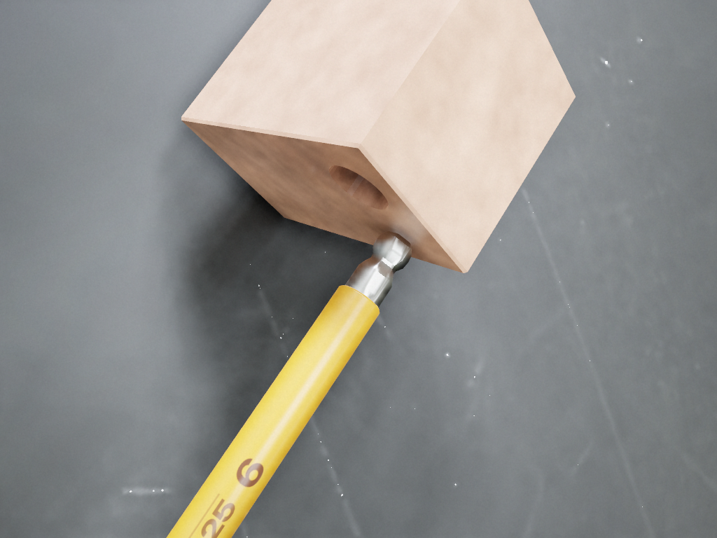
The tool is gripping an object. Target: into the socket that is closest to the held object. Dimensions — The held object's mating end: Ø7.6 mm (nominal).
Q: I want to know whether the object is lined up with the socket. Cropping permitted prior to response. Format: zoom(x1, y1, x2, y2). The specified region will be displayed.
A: zoom(280, 110, 530, 360)
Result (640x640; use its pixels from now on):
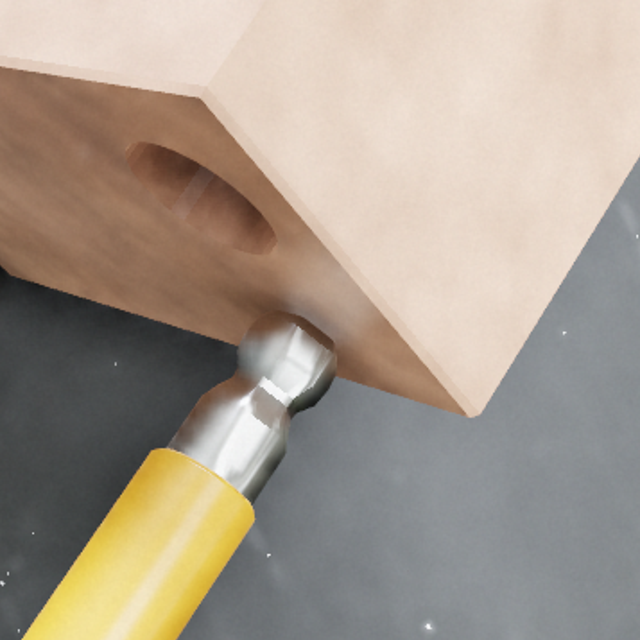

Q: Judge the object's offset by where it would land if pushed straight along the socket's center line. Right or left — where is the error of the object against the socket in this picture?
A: Right

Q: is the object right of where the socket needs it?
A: yes

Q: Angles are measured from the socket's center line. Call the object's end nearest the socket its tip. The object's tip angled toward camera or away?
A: away

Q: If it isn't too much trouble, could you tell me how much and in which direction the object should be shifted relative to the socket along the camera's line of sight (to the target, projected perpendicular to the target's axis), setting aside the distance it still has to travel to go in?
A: 8 mm toward the camera

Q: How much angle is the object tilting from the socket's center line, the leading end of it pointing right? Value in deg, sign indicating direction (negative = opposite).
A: 1

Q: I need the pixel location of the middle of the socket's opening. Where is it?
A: [201, 199]

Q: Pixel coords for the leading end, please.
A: [306, 332]

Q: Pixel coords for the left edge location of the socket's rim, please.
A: [125, 149]

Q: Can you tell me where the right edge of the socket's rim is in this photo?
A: [276, 250]

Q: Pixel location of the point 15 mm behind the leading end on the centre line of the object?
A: [174, 526]

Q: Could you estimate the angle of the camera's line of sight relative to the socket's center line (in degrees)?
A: 72°

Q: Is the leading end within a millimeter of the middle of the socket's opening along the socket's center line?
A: Yes

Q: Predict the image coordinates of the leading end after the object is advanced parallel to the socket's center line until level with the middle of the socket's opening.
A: [312, 323]

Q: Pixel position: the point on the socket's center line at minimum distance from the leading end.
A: [194, 208]
